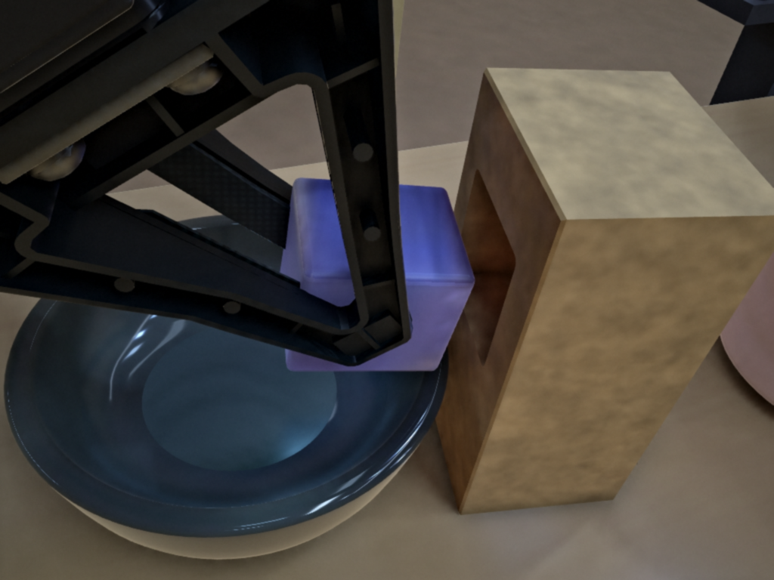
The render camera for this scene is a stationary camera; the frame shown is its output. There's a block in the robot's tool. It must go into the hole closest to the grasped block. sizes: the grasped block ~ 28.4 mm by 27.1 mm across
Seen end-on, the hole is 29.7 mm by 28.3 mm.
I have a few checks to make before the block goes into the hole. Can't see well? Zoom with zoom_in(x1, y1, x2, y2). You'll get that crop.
zoom_in(290, 40, 700, 450)
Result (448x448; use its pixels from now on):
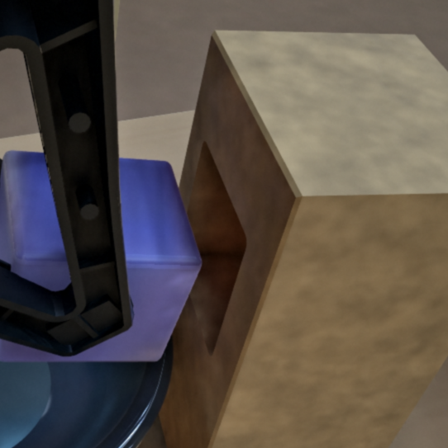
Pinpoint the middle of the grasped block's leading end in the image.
(166, 262)
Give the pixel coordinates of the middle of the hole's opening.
(207, 249)
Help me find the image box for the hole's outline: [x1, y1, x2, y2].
[177, 137, 248, 360]
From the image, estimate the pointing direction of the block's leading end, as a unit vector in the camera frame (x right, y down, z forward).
[0.97, 0.03, 0.26]
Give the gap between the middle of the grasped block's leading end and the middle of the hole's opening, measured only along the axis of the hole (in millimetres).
6
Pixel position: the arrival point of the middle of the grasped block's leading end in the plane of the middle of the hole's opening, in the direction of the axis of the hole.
(199, 261)
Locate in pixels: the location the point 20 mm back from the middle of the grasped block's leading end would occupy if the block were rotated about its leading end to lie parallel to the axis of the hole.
(61, 266)
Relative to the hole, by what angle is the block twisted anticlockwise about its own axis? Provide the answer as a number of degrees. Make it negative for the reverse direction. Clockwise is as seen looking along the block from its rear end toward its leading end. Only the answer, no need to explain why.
-3
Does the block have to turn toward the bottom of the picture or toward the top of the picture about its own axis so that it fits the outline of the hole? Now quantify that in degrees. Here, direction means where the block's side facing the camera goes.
3 degrees up
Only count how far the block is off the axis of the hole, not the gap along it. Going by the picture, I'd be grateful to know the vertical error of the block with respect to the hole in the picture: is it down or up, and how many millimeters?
Down, 2 mm
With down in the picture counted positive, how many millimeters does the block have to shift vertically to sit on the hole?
-2 mm
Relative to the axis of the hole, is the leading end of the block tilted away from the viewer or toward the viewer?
away
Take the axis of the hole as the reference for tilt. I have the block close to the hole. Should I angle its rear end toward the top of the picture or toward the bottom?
Bottom
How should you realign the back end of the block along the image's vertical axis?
Tilt it down
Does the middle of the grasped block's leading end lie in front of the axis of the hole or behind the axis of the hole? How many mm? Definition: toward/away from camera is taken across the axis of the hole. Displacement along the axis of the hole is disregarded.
5 mm behind
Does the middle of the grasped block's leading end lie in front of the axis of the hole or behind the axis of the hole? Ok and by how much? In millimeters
5 mm behind
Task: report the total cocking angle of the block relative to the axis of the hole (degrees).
6
